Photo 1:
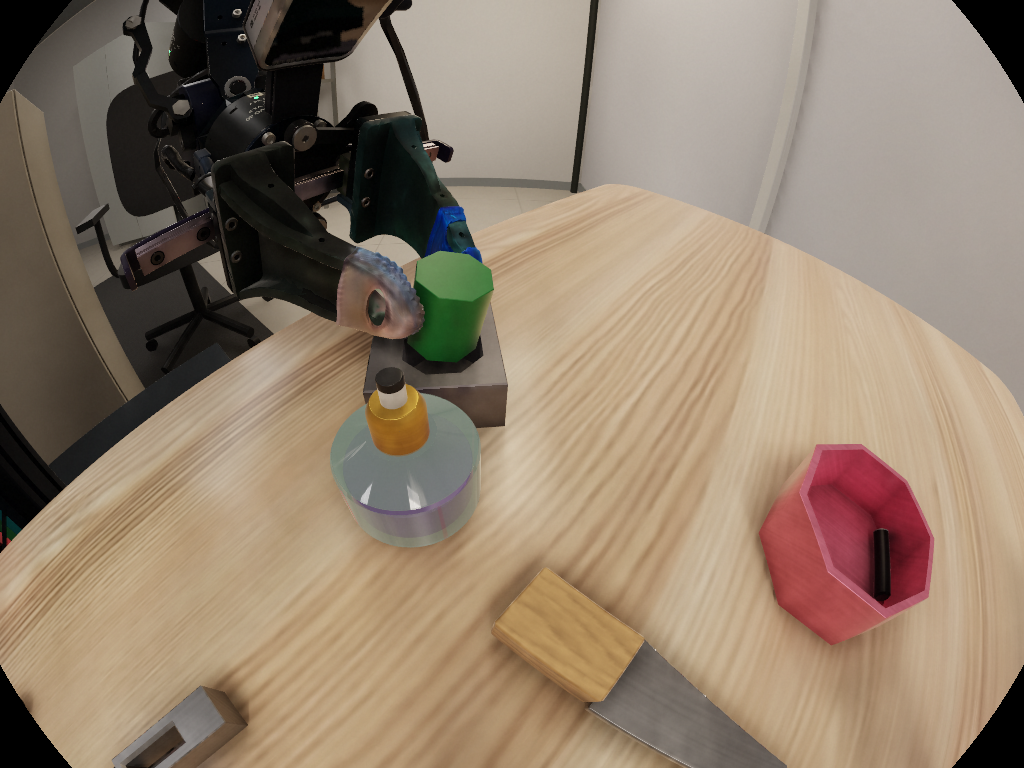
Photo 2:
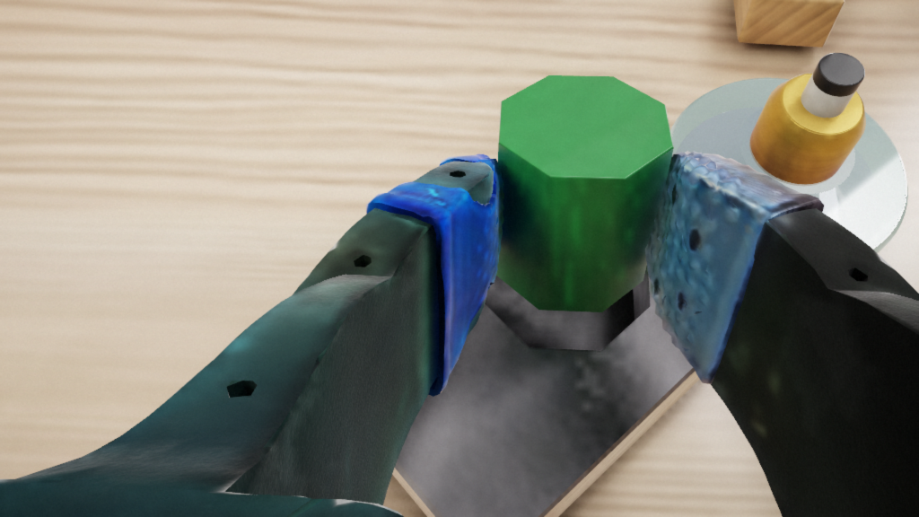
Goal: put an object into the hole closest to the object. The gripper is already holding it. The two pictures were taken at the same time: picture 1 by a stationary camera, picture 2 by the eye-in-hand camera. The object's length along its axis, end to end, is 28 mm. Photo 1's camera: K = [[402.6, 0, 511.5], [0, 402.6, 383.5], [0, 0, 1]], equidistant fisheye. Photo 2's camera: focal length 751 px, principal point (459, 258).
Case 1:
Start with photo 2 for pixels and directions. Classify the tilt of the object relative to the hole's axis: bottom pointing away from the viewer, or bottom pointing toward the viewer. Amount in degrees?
14.9 degrees toward

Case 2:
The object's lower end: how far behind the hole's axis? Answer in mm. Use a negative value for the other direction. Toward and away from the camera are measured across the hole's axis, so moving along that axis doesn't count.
0.1
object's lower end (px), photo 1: (441, 335)
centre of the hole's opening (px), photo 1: (442, 347)
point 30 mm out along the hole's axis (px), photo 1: (438, 273)
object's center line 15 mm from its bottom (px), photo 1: (448, 304)
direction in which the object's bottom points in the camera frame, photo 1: [-0.27, 0.59, 0.76]
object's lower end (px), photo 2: (568, 257)
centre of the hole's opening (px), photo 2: (564, 271)
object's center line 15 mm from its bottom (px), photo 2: (576, 190)
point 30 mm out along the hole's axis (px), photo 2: (581, 174)
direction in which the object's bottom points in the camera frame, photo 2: [0.03, 0.68, 0.73]
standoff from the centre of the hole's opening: 5.3 mm
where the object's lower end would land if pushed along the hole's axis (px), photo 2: (565, 271)
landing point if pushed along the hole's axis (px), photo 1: (442, 347)

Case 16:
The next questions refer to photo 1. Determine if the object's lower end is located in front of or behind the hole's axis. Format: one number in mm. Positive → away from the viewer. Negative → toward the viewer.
-0.2

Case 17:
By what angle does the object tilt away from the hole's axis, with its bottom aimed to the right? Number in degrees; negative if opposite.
-10.3

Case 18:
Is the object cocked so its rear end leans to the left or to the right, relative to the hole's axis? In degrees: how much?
10.3 degrees right
